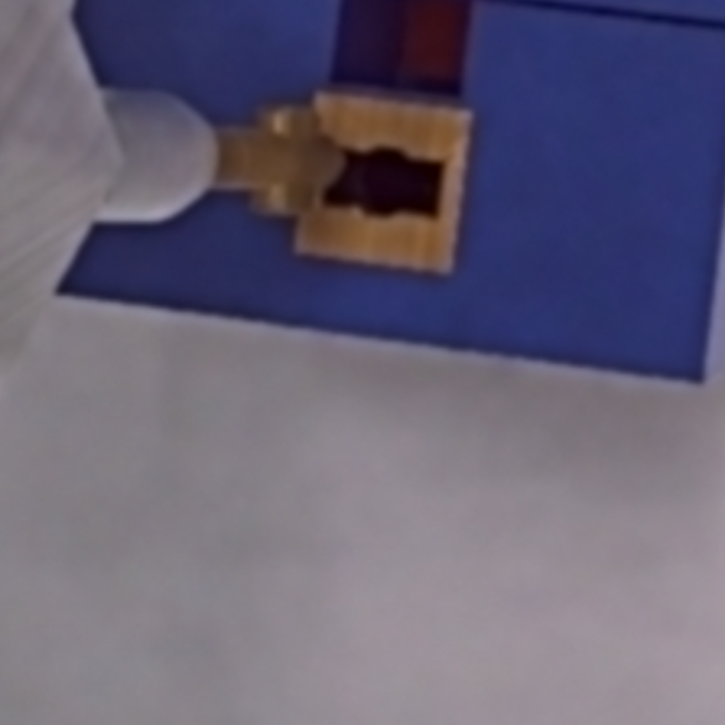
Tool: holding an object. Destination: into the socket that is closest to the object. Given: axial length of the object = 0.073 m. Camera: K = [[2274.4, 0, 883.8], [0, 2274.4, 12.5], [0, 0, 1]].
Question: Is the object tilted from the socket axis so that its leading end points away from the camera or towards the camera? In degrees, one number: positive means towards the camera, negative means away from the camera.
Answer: 15.0
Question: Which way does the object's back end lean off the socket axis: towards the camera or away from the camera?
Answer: Away
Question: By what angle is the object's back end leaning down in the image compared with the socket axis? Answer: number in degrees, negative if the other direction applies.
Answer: -0.9
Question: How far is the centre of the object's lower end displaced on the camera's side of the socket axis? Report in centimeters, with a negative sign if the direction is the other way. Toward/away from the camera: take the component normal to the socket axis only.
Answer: -0.3
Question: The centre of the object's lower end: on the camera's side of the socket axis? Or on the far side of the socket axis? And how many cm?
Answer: Far side, 0.3 cm
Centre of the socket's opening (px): (381, 181)
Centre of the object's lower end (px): (333, 160)
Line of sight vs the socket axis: 18.6 degrees
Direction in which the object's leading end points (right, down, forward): [0.36, 0.08, 0.93]
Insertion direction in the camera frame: [0.11, 0.07, 0.99]
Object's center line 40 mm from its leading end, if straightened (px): (176, 160)
